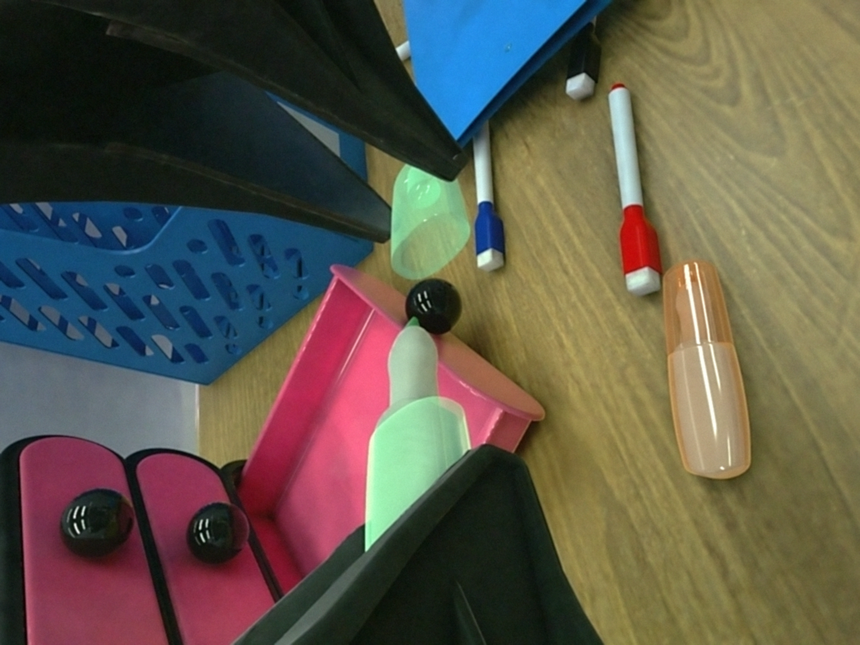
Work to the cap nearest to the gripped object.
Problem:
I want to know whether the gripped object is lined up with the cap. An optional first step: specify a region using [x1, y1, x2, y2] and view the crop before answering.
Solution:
[270, 210, 620, 560]
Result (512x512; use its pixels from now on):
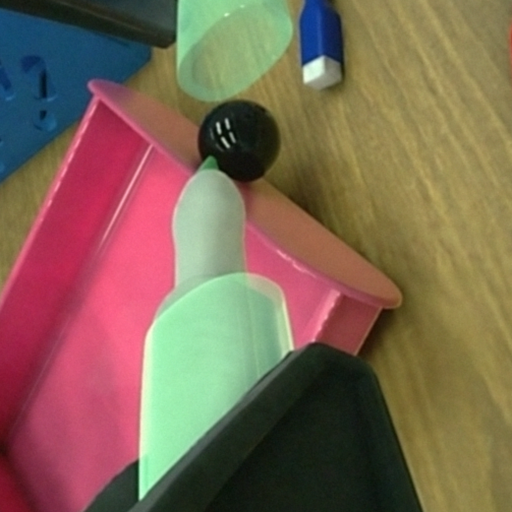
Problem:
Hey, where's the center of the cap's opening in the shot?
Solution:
(234, 55)
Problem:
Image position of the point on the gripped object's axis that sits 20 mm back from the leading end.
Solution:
(209, 250)
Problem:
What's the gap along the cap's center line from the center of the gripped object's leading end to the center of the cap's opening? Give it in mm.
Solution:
18 mm
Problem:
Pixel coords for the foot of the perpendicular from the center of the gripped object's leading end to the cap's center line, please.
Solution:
(241, 121)
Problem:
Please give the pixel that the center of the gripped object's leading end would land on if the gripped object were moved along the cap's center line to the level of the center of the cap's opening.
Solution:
(200, 96)
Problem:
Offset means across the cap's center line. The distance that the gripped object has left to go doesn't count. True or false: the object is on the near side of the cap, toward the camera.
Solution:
False
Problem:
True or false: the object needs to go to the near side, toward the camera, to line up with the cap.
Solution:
True
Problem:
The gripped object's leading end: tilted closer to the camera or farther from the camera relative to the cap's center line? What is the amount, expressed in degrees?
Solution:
1° farther
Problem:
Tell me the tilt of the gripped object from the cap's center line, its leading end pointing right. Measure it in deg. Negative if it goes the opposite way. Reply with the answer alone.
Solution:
1
